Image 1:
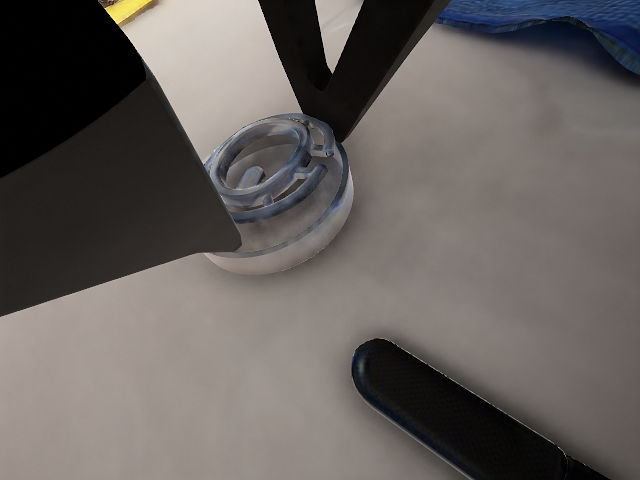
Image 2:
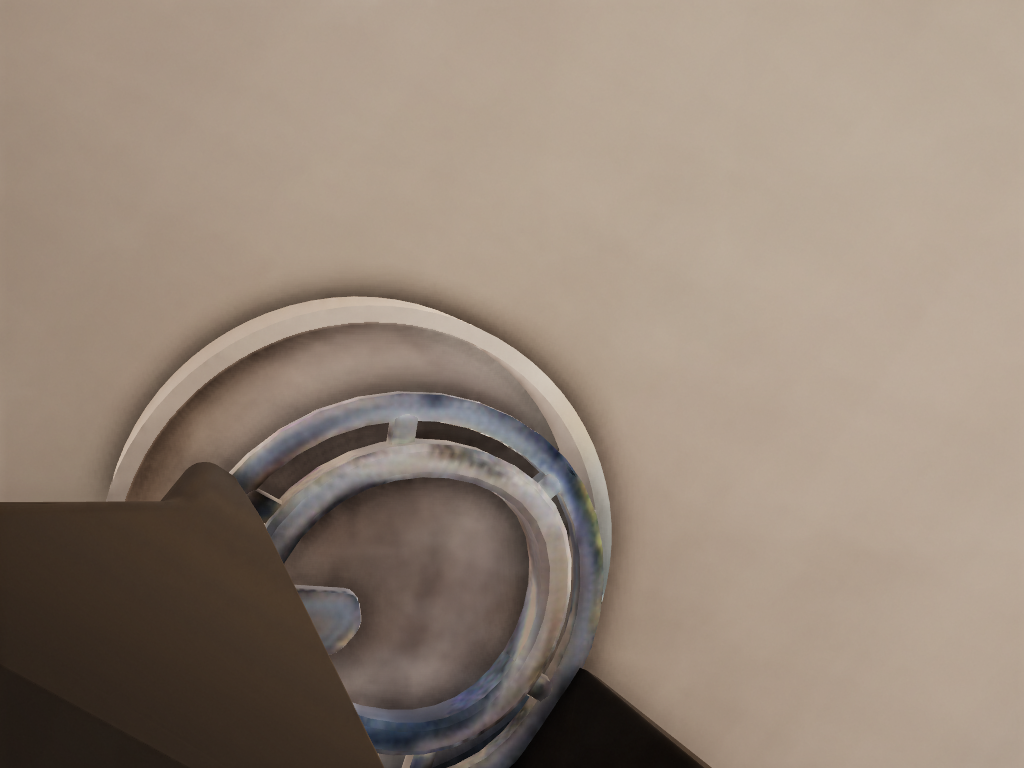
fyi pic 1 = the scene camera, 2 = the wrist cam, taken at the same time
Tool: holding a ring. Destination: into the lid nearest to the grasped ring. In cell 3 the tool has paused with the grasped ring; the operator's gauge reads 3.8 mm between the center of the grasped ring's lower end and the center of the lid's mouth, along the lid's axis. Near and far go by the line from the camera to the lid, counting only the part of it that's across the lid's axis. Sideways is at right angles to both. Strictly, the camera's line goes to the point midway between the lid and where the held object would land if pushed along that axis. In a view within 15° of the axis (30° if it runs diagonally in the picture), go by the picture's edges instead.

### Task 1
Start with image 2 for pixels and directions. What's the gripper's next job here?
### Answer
Swing the ring's back end 5 degrees to the left and 4 degrees further from the camera, pivoting on its leading end. Move the ring 3.6 mm nearer to the camera. Then push it straight in.
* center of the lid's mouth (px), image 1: (261,181)
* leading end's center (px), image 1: (267,165)
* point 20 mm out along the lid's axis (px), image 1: (227,121)
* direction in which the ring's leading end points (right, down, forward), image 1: [0.33, 0.60, 0.73]
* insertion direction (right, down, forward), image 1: [0.25, 0.55, 0.80]
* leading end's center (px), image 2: (397,606)
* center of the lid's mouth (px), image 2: (368,562)
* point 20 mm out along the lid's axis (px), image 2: (411,650)
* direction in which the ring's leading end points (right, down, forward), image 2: [-0.33, -0.10, 0.94]
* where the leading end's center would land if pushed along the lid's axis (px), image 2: (390,591)
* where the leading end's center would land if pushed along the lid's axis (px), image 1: (273,175)
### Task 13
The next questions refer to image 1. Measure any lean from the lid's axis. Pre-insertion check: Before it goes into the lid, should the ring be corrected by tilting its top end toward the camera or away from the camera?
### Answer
Its top end should be tilted 6° toward the camera.
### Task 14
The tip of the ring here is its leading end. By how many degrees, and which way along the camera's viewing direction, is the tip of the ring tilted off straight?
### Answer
6° toward the camera
